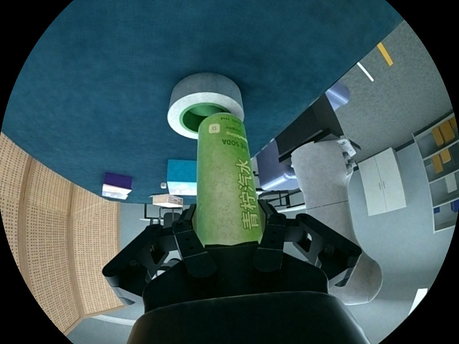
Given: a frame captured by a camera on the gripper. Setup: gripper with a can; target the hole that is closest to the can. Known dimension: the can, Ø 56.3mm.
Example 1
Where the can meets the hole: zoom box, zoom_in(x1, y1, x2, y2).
zoom_in(130, 70, 380, 320)
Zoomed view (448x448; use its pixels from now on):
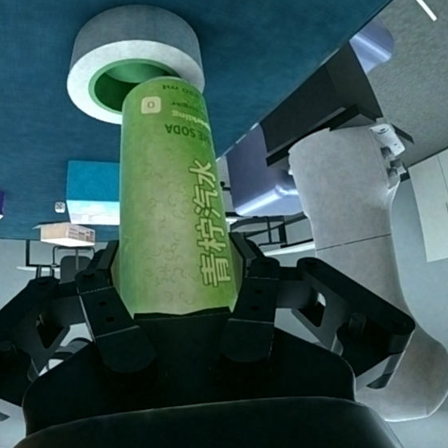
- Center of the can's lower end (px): [163, 102]
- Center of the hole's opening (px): [135, 90]
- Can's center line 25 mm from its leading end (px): [165, 129]
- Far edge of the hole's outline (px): [137, 113]
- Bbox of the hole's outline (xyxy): [94, 62, 177, 113]
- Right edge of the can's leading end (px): [199, 101]
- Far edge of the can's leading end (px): [162, 125]
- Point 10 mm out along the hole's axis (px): [135, 102]
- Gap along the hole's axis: 7.2 mm
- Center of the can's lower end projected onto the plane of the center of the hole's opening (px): [163, 94]

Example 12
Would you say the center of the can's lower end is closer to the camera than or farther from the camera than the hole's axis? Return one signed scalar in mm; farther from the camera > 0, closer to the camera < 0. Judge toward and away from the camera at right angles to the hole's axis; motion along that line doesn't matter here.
4.8

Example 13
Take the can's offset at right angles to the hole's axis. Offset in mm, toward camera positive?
-4.8 mm

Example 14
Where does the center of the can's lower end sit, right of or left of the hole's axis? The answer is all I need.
Right

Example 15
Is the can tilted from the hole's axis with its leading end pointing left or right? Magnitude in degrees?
0 deg

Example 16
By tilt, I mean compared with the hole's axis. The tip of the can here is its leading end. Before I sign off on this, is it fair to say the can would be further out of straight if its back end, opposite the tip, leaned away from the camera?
No
